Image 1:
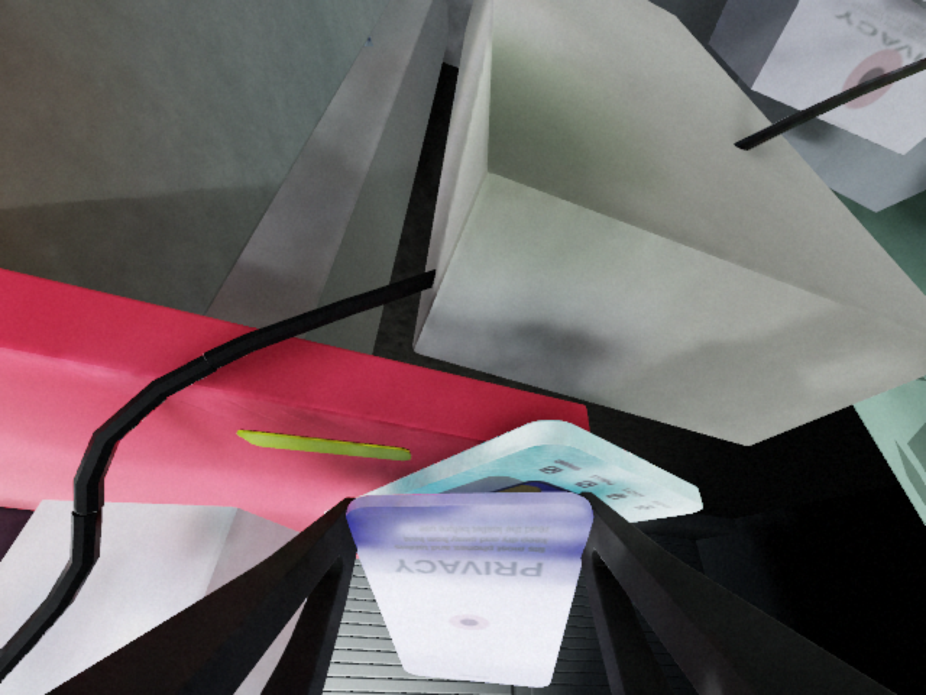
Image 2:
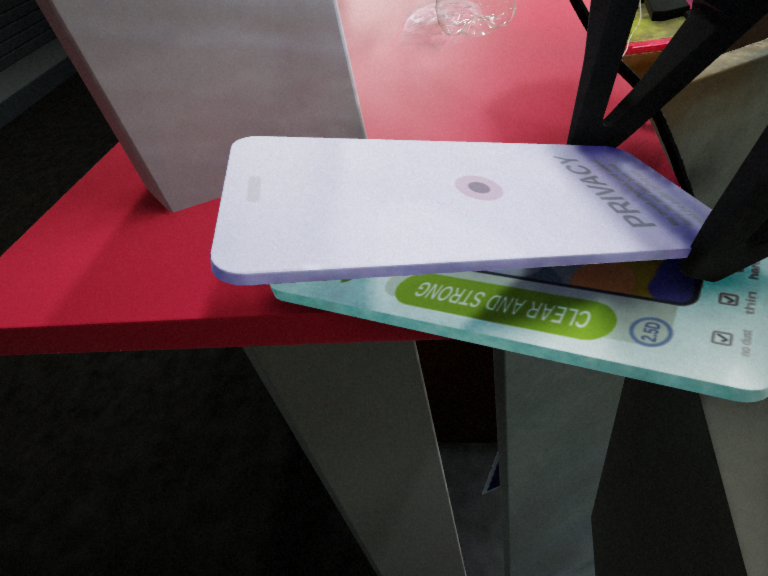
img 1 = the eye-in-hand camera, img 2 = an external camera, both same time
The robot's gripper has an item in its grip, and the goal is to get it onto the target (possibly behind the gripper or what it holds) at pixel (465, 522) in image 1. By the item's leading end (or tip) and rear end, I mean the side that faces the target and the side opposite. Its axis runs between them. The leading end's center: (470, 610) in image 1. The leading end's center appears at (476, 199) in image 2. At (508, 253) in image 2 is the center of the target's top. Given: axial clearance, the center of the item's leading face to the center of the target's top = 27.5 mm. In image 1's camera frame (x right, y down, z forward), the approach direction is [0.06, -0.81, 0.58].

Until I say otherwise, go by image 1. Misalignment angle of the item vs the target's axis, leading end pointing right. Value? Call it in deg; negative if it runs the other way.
0
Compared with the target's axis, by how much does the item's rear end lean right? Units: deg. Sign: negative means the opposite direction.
0
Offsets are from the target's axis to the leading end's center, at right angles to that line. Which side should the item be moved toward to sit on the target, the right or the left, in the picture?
left
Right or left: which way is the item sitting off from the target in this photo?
right
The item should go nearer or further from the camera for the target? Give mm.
Nearer, 10.9 mm.
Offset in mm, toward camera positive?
-10.9 mm
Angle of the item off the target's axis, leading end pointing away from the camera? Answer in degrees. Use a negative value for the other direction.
19
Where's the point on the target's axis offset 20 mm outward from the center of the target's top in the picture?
(462, 583)
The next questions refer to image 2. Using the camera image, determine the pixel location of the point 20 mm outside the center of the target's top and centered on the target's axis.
(508, 204)
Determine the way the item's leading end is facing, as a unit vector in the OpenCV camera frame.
[-0.13, 0.76, 0.64]
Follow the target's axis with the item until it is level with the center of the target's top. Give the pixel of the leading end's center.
(481, 267)
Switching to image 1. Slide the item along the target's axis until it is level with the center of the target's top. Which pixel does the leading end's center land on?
(474, 528)
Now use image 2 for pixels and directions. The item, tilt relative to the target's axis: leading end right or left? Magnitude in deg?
18° left
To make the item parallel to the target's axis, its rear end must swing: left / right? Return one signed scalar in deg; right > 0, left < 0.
-18
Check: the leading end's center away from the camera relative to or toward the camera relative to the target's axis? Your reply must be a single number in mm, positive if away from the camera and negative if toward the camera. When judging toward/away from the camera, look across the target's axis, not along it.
-6.7
